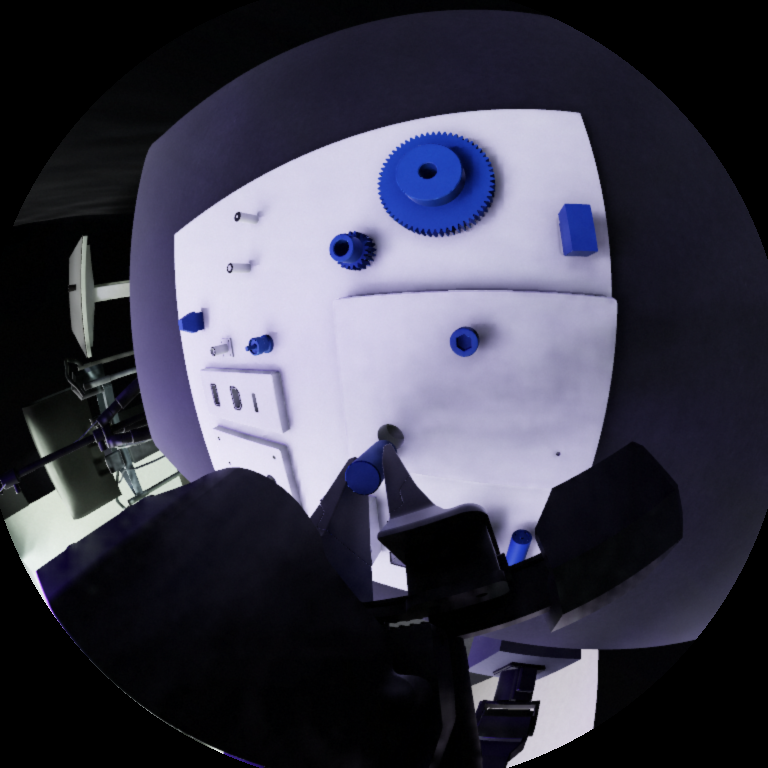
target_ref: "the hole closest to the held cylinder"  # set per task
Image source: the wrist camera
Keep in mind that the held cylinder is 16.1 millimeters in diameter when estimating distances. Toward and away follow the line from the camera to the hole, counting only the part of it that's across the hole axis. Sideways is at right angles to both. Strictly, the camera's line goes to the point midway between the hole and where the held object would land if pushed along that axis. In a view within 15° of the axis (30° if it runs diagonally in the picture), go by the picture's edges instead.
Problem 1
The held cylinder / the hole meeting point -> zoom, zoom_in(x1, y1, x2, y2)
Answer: zoom_in(300, 410, 440, 550)
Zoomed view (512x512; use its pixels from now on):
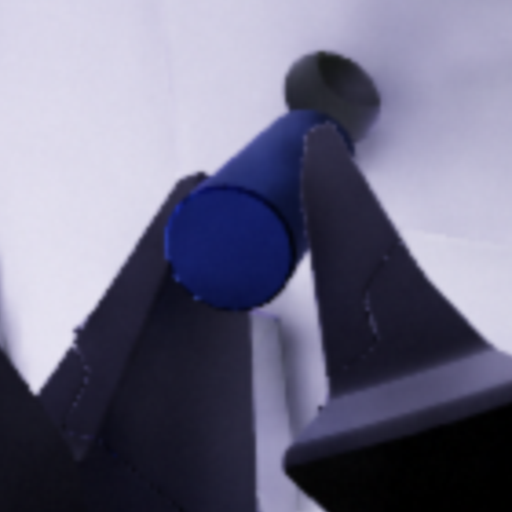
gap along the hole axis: 4 mm

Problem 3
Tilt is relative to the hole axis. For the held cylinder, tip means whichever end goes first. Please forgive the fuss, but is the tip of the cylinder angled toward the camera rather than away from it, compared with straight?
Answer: No
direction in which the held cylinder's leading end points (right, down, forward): [0.19, 0.01, 0.98]
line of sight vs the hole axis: 35.8°
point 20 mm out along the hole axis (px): (278, 160)
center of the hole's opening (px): (331, 99)
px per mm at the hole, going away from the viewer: 5.0
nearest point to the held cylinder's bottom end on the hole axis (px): (322, 109)

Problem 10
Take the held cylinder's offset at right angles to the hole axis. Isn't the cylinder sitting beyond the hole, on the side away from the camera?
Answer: Yes

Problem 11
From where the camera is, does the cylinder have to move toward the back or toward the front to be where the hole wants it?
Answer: front
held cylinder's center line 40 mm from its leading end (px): (247, 228)
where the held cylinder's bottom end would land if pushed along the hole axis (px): (316, 145)
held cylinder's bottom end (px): (307, 156)
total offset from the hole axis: 10 mm
